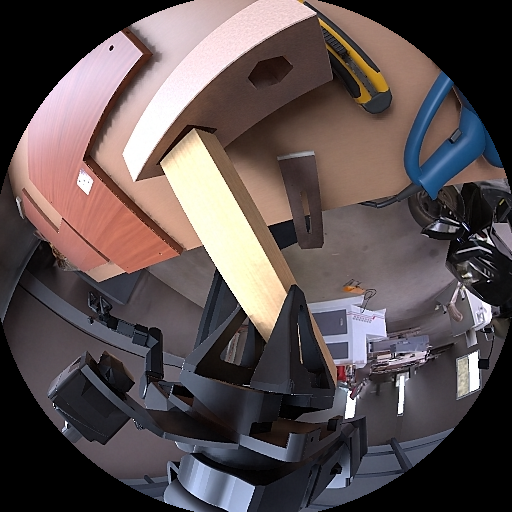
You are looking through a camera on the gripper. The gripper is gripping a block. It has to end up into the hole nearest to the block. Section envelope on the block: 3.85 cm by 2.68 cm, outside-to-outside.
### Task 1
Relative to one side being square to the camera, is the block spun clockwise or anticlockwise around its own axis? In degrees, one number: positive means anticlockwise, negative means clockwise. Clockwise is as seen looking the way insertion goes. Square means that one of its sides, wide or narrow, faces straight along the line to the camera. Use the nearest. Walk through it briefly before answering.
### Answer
Across its leading end, its midline runs from [171, 162] to [205, 131]
Square to the camera, that would run from [164, 160] to [209, 135]
So it's rolled about 30° anticlockwise
So: +30

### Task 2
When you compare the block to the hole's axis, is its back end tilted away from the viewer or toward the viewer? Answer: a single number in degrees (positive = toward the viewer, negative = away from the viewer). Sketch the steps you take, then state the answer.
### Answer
If it were straight, the block would be seen about 62° from end-on
It's seen about 61° from end-on
Its back end leans 62 - 61 = 1° toward the viewer, so its leading end points away from the viewer
So: +1

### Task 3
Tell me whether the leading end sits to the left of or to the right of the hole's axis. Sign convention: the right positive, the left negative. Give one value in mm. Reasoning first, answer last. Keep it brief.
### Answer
Leading end at [187, 147], hole at [185, 145]
Gap along the axis ≈ 0.6 mm
Pushed straight in, it lands at [186, 146]
Its miss has a component of 0.3 px to the right
Scale that way ≈ 1.36 px/mm
Offset = 0.3 / 1.36 = 0.2 mm
So: +0.2

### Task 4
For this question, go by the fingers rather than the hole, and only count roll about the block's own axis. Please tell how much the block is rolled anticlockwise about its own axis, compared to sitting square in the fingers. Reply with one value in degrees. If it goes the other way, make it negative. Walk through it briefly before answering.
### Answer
Across its leading end, its midline runs from [171, 162] to [205, 131]
Square in the fingers, that would run from [174, 162] to [202, 130]
So it's rolled about 9° clockwise
So: -9

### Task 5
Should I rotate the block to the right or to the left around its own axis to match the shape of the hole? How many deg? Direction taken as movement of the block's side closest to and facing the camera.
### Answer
9 degrees left

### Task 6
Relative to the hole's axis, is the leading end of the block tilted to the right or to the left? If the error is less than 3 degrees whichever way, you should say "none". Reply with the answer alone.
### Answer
none

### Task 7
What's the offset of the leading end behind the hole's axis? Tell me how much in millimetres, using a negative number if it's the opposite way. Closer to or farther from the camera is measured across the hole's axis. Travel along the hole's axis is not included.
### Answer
+2.2

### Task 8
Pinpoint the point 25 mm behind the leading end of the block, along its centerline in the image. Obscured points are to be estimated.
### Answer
[201, 173]

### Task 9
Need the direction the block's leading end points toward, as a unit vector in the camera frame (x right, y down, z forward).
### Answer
[-0.48, -0.85, -0.20]

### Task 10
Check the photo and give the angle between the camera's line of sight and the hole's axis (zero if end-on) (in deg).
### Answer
62
